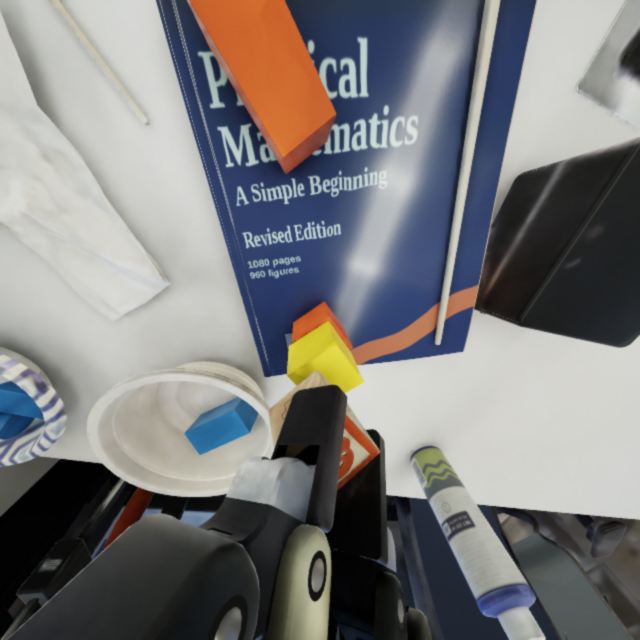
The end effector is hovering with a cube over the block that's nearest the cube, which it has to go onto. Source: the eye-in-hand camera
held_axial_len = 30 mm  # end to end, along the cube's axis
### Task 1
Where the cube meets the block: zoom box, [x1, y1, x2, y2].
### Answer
[200, 260, 410, 470]
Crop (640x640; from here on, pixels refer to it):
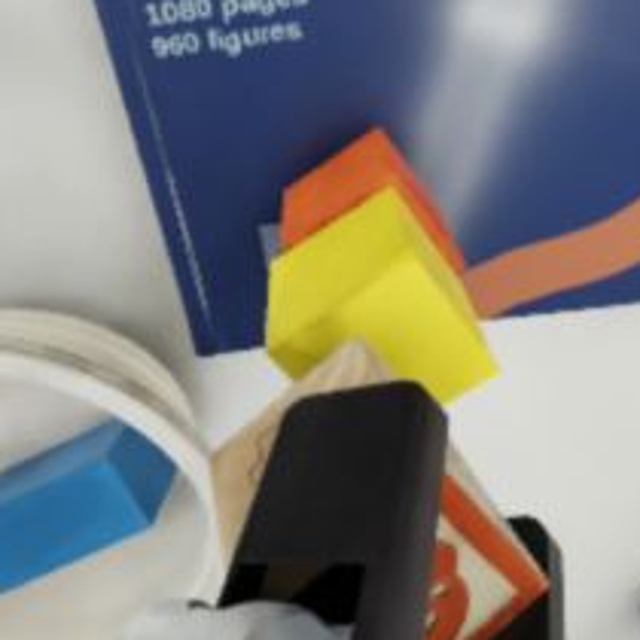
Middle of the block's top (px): [386, 364]
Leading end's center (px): [335, 445]
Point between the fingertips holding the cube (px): [431, 470]
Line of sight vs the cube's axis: 43°
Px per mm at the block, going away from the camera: 4.6
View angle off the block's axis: 40°
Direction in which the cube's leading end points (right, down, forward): [-0.32, -0.29, 0.90]
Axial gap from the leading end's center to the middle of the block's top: 9.2 mm
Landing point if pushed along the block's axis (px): [332, 405]
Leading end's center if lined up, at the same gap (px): [393, 402]
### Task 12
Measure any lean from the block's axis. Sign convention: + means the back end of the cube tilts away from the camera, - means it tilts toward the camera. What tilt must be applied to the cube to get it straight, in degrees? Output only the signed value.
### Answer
+4
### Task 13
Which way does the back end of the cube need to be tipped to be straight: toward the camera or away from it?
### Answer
The back end needs to be tipped away from the camera.
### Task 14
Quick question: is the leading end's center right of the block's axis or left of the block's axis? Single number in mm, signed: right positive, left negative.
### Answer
-10.2
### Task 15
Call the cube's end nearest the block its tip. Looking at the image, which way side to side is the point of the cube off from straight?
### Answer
Left
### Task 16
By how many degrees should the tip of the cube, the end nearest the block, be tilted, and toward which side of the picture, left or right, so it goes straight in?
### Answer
14° to the right
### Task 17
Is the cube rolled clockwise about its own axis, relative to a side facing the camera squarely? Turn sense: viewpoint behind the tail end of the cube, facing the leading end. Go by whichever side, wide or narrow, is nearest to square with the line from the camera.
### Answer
No
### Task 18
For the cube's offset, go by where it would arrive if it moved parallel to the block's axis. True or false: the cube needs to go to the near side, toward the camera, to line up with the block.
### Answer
True
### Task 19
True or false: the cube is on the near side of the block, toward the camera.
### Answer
False
